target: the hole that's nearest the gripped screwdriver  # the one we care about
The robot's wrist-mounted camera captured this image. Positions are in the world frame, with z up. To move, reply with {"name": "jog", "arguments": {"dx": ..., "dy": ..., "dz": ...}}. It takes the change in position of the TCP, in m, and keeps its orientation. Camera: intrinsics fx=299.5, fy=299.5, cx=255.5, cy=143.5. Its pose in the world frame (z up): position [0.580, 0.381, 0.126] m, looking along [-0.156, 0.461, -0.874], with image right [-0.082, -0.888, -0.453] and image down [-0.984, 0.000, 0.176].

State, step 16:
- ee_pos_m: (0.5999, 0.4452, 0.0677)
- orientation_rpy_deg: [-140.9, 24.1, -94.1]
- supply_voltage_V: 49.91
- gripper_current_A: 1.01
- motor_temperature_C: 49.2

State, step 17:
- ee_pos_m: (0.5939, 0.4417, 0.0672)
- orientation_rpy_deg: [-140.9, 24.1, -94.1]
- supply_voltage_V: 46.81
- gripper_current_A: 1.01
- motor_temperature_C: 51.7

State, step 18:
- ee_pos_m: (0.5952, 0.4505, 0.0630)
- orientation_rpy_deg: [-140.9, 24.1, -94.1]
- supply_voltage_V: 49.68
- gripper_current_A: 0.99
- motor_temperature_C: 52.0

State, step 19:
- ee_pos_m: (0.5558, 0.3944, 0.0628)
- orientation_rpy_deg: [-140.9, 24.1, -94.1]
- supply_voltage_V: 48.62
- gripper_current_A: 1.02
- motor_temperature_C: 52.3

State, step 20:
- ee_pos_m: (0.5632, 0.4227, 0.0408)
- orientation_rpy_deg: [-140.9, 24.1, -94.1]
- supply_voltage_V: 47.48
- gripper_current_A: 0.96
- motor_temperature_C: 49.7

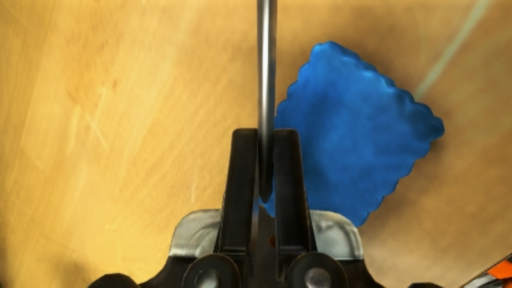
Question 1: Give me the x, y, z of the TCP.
(0.5632, 0.4227, 0.0408)

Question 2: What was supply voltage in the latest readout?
47.48 V
